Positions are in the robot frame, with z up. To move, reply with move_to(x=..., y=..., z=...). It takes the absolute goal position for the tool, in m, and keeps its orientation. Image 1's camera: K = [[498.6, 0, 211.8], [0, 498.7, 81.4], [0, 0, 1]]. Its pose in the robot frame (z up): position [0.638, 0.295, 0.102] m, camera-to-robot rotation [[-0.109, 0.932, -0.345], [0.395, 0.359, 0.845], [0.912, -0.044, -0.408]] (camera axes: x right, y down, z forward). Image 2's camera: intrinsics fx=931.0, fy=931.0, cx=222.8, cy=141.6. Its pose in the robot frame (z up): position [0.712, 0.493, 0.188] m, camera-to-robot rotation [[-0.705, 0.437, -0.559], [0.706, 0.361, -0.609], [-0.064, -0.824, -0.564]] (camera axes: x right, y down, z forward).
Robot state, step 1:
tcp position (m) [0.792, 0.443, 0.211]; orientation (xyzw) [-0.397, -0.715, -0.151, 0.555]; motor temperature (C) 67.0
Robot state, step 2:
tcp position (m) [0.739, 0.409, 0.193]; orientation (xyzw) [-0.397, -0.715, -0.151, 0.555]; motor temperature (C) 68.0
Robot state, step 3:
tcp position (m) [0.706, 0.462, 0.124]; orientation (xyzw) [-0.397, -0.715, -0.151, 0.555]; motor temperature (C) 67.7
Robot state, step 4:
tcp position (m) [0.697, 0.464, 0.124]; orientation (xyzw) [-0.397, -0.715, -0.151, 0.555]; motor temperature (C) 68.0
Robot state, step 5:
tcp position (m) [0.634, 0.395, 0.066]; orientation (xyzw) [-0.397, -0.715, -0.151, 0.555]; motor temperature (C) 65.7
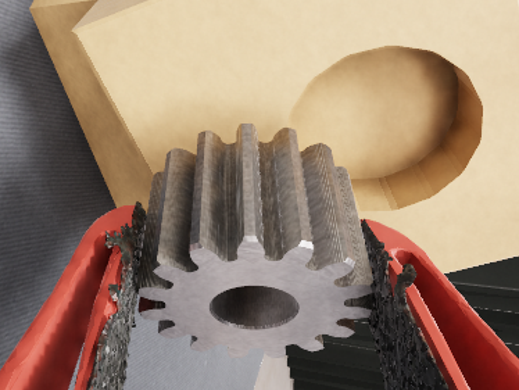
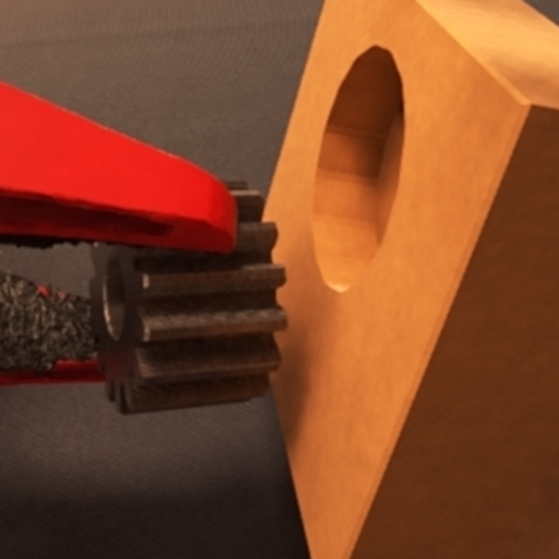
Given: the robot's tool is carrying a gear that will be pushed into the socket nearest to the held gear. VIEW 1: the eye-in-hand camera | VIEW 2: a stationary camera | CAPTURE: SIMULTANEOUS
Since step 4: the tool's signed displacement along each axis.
[-0.063, -0.069, -0.058]

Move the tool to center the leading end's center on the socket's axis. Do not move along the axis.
move_to(x=0.626, y=0.401, z=0.096)
